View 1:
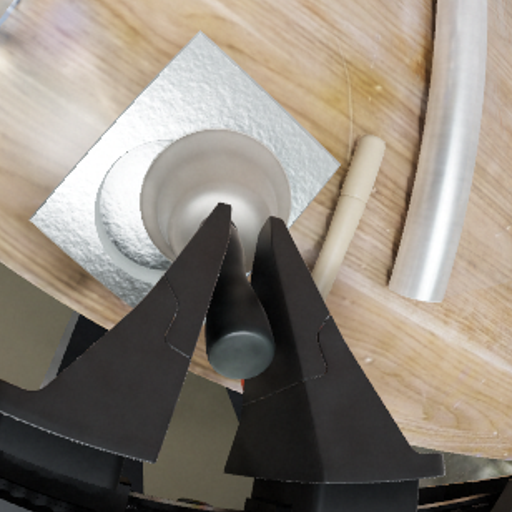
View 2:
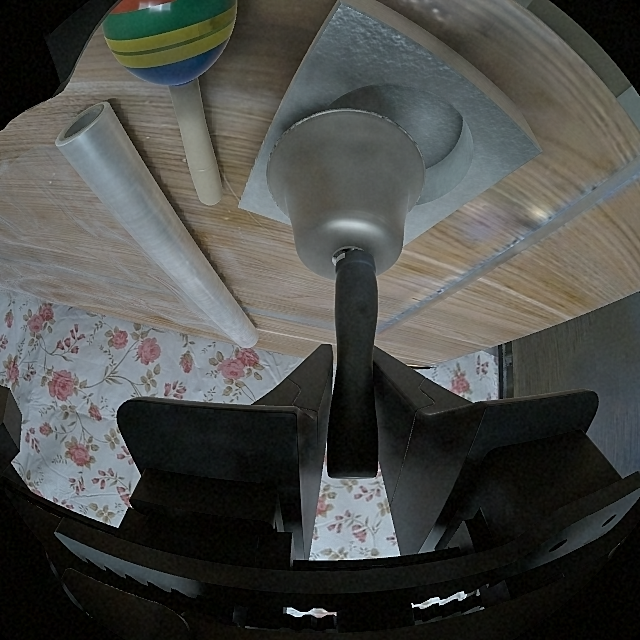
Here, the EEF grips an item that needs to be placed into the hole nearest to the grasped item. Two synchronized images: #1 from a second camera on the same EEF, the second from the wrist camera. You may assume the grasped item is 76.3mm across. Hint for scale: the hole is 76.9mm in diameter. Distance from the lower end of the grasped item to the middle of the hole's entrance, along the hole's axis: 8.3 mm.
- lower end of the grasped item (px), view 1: [216, 203]
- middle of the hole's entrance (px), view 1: [168, 214]
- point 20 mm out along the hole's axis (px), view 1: [171, 220]
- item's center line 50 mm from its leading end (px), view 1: [221, 236]
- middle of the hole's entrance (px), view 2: [392, 154]
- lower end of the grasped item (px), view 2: [346, 179]
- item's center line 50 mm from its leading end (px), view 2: [350, 257]
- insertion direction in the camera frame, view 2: [0.12, -0.93, 0.34]
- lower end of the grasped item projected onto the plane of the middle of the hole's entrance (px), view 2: [347, 168]
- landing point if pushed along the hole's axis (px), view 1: [213, 201]
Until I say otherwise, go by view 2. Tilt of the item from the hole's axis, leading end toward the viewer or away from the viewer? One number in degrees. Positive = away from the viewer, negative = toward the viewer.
+8
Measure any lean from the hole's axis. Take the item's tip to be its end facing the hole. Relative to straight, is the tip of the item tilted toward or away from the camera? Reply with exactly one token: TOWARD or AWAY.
AWAY
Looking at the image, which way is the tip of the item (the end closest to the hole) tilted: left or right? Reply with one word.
left
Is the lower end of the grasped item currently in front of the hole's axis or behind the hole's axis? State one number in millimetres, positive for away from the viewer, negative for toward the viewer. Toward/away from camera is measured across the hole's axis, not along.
+10.4
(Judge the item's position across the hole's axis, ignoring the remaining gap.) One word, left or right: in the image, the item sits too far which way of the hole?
left
